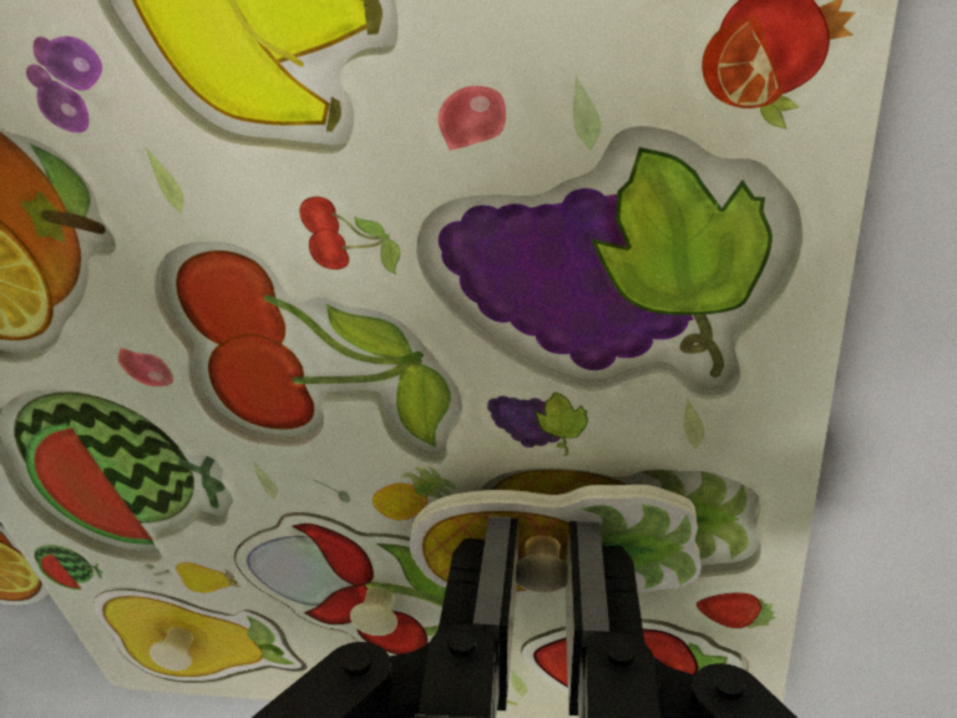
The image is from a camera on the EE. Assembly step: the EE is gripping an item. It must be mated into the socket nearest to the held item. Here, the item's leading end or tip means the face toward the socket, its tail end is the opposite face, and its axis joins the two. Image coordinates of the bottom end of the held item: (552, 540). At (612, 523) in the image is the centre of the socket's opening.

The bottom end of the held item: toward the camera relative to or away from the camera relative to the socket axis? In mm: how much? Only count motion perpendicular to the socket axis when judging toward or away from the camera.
toward, 0.6 mm
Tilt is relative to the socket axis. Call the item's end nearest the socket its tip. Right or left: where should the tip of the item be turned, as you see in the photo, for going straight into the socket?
right
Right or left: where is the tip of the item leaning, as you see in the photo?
left
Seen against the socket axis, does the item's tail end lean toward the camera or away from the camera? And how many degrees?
away, 2 degrees
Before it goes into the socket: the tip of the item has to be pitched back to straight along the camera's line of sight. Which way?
Away from the lens
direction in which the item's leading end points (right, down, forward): [0.08, -0.67, 0.74]
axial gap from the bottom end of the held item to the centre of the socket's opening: 7.3 mm
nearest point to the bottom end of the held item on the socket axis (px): (611, 547)
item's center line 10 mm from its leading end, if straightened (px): (549, 575)
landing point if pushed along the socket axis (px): (555, 516)
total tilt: 4 degrees
